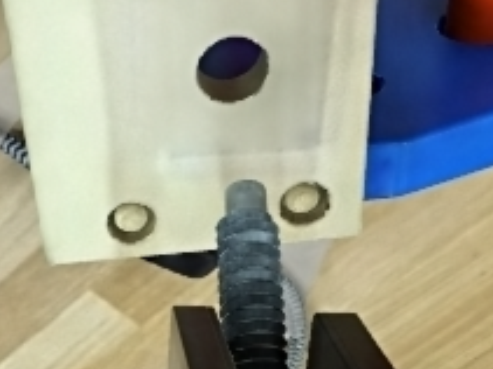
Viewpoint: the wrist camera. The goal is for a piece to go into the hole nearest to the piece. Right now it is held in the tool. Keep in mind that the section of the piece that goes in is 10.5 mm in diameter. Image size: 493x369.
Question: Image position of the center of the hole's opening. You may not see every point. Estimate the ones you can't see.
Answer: (232, 70)
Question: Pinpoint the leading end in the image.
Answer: (245, 189)
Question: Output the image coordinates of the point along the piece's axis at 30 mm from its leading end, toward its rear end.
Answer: (253, 340)
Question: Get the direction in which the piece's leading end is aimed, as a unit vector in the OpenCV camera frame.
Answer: [0.03, -0.91, 0.42]
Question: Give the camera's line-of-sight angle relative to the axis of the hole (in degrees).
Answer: 27°
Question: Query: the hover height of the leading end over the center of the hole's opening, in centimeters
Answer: 3.01 cm
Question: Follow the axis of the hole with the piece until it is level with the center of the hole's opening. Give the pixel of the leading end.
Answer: (225, 109)
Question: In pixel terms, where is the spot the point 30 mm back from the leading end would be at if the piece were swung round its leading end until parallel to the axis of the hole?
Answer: (269, 291)
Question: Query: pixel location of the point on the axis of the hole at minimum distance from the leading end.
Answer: (253, 148)
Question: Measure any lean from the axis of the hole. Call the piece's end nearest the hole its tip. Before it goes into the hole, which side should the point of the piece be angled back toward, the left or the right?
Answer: It should be angled back toward the left.
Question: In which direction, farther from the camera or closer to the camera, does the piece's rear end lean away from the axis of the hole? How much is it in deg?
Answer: farther, 23°
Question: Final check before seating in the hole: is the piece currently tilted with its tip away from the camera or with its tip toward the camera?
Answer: It is tilted with its tip 23° toward the camera.
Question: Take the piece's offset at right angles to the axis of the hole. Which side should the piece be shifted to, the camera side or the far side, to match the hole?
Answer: The camera side, 7.8 mm.
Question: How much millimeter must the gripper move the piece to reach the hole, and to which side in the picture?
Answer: 3.1 mm to the right
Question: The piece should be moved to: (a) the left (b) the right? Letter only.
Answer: b
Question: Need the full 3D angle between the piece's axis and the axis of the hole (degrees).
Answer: 25°
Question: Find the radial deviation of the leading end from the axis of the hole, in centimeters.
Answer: 0.84 cm
